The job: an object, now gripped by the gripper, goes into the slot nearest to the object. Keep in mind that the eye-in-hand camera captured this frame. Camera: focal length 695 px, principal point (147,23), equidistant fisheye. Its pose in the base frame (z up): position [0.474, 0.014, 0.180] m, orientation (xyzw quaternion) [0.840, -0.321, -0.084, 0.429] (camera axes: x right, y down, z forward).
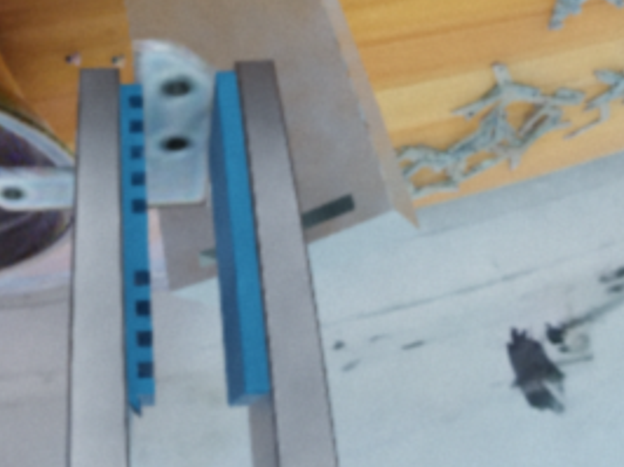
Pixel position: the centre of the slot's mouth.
(273,233)
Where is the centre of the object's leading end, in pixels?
(208,202)
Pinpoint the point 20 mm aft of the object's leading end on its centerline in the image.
(131,165)
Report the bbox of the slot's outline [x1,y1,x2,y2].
[198, 193, 355, 267]
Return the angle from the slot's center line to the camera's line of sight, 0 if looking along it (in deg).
28
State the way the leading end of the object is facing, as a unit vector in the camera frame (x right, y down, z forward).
[0.72, 0.47, 0.52]
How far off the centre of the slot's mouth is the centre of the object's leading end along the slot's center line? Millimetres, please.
33.6 mm
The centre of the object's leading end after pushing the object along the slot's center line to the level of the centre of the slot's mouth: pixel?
(280,238)
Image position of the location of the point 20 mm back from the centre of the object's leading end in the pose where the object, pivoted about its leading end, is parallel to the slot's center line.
(149,171)
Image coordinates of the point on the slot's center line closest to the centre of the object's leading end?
(200,196)
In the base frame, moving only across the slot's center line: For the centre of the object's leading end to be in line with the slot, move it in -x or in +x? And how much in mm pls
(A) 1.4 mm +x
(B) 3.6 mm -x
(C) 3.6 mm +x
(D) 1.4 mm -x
D
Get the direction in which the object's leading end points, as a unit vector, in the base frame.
[0.12, -0.98, 0.14]
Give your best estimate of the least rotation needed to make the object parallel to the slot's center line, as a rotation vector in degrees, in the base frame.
[8, 0, -10]
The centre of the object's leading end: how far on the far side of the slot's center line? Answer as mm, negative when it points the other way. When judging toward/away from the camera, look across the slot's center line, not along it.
-2.2
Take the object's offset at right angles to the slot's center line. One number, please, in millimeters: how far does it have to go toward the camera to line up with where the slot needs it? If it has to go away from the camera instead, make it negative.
-2.2 mm
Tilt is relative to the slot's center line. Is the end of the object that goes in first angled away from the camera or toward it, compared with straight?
toward
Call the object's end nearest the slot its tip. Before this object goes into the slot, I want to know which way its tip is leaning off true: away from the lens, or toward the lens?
Toward the lens
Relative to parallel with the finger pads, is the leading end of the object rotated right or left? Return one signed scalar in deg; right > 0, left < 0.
45
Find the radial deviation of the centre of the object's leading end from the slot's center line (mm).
2.3
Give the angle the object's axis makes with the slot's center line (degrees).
13
